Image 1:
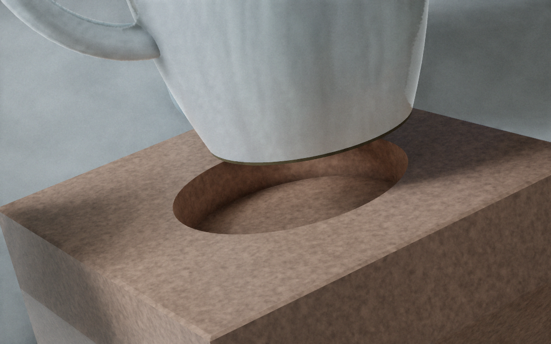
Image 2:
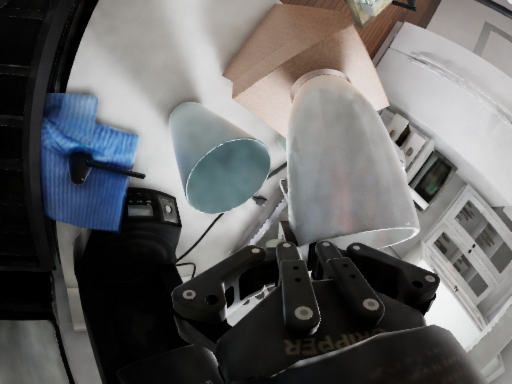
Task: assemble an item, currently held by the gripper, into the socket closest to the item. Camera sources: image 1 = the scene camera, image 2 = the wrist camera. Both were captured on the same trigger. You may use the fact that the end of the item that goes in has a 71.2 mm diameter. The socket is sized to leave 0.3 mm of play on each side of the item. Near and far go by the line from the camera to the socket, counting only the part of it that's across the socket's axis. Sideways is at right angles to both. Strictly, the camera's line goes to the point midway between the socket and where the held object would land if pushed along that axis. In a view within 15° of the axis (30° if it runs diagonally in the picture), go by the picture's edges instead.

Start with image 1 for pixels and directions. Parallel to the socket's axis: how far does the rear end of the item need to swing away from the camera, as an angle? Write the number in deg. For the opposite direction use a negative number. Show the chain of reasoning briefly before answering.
If it were straight, the item would be seen about 71° from end-on
It's seen about 72° from end-on
Its rear end leans 72 - 71 = 1° further from the camera, so its leading end points nearer to the camera
Final answer: -1
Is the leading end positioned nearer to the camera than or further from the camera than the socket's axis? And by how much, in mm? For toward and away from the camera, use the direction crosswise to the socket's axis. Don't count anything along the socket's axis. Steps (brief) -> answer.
Image 1: leading end at (310, 127), socket at (289, 181)
Image 2: leading end at (324, 97), socket at (321, 94)
Let g be the gap along the axis, d the offset away from image 1's camera, and s the offset to the right in image 1
s ≈ 9.6 mm
In image 1 it looks 14.2 mm out along the axis: 0.93 g + 0.36 d = 14.2
In image 2 it looks 1.5 mm across the axis (right is positive): -0.97 d + 0.25 s = 1.5
Solving: g = 14.9 mm, d = 0.9 mm
Final answer: Further, 0.9 mm
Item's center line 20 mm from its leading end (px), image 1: (296, 63)
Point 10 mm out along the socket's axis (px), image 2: (324, 100)
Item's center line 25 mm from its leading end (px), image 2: (329, 115)
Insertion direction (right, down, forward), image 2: [-0.04, -0.91, 0.40]
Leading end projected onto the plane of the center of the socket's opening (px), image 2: (321, 88)
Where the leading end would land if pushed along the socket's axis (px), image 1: (320, 173)
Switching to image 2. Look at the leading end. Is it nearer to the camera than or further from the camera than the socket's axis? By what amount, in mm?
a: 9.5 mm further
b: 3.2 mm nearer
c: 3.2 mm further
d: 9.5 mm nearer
d
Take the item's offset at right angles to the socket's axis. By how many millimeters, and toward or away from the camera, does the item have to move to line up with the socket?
9.5 mm away from the camera.
